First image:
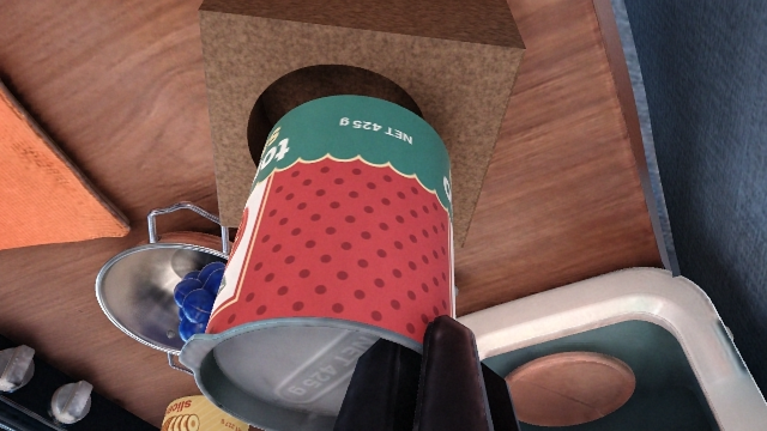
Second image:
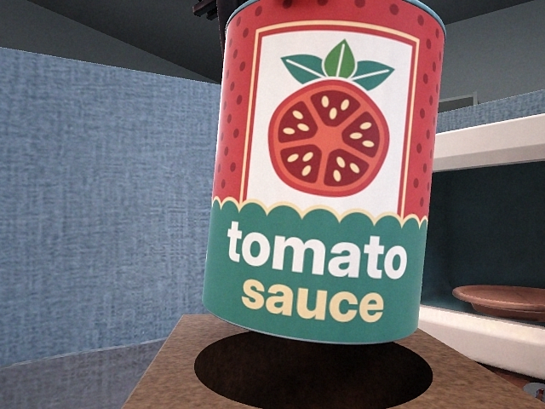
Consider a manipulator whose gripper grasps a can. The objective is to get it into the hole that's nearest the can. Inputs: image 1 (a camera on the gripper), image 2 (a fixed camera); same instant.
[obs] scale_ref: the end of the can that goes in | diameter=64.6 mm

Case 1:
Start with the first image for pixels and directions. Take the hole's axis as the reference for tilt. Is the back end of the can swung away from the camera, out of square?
Yes

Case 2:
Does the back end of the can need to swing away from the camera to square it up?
No

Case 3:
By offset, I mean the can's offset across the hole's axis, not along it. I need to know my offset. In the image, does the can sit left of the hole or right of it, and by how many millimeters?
Right of it, 7 mm

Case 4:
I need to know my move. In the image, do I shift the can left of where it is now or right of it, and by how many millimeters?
Left of it, 7 mm

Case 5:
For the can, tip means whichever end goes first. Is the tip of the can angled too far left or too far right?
Too far right

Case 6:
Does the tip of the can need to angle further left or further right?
Further left
